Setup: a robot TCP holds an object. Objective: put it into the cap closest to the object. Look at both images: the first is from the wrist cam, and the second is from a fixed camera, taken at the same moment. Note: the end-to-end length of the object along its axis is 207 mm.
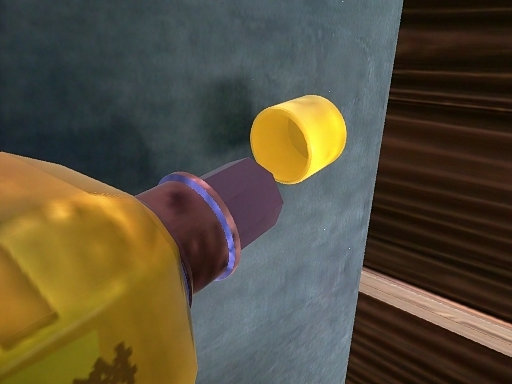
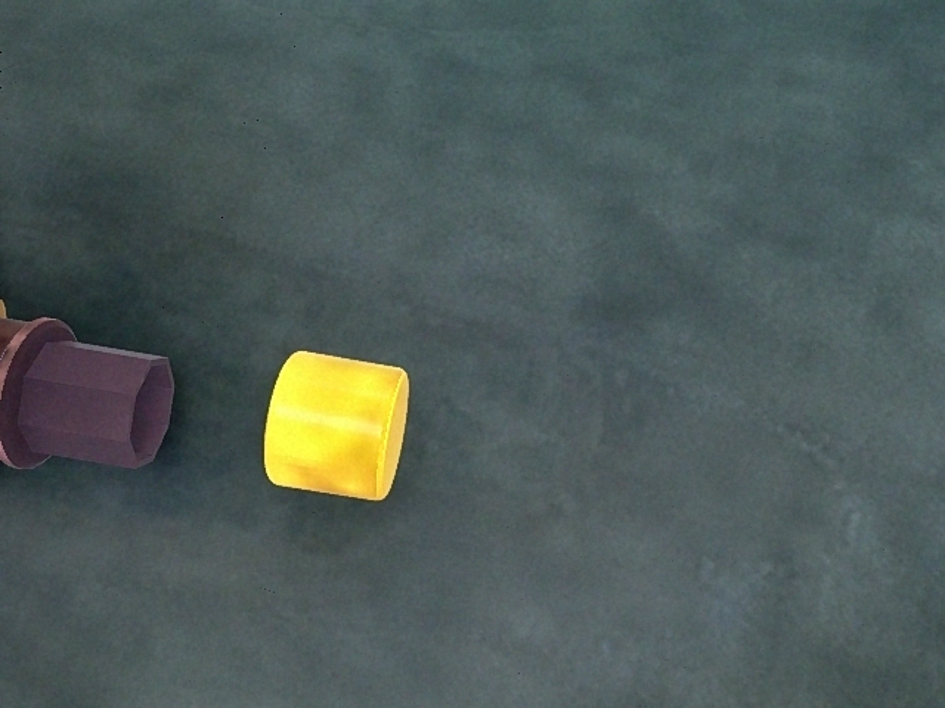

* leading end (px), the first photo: (252,193)
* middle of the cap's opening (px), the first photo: (278,147)
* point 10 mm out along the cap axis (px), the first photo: (260,156)
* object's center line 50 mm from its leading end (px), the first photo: (108,277)
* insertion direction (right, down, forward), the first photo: [0.66, -0.37, 0.66]
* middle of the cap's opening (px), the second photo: (284,416)
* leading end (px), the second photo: (153,412)
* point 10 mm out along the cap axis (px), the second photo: (239,408)
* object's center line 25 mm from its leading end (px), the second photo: (36,393)
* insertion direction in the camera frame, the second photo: [0.99, 0.16, -0.05]
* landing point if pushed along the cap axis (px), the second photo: (269,431)
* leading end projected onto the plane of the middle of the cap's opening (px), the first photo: (298,167)

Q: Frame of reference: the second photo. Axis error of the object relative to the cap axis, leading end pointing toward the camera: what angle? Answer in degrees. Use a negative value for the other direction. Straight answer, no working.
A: -1

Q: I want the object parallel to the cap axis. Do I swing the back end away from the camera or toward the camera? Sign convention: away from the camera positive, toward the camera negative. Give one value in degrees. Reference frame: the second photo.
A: 1

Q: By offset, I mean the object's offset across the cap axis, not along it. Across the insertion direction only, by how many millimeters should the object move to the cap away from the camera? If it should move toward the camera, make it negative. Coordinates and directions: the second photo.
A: +9.9 mm

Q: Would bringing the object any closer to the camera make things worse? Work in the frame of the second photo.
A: Yes

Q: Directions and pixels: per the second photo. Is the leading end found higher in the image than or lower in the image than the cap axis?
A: lower

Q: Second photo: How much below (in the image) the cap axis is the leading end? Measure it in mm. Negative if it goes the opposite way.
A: 3.7

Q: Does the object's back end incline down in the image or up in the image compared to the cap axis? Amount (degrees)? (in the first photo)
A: down, 1 degree
